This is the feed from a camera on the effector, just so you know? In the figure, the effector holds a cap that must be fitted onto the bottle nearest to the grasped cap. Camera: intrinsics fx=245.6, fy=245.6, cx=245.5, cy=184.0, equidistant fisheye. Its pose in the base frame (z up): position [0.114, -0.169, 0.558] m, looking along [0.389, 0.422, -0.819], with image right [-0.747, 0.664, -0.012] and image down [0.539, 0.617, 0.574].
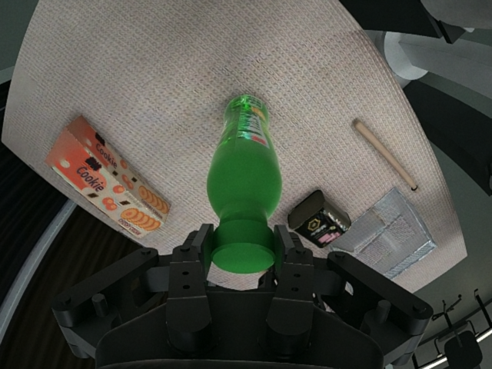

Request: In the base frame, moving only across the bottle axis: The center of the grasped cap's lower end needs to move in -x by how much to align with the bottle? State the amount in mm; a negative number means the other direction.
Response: -2
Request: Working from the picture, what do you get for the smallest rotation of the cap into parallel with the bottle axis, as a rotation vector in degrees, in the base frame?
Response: [7, -7, 0]
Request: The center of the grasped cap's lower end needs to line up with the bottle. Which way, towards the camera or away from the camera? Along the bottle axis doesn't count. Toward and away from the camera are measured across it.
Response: away
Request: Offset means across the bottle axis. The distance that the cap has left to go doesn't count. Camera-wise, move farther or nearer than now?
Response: Farther
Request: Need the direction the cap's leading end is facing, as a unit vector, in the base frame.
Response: [-0.12, -0.12, -0.99]
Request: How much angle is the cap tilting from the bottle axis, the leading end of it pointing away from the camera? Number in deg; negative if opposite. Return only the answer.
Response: -9.8
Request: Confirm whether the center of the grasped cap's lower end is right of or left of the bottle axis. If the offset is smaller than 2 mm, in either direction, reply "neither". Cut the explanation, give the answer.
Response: neither
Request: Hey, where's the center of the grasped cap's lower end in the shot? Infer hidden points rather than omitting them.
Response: (243, 237)
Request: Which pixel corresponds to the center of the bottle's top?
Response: (243, 230)
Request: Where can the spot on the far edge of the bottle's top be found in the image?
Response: (242, 245)
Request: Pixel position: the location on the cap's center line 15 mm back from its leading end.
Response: (243, 258)
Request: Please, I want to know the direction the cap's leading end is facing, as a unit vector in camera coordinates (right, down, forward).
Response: [0.02, -0.71, 0.71]
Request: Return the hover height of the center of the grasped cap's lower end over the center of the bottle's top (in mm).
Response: 10 mm
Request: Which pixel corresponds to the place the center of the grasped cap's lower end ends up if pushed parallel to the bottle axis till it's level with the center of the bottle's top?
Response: (243, 226)
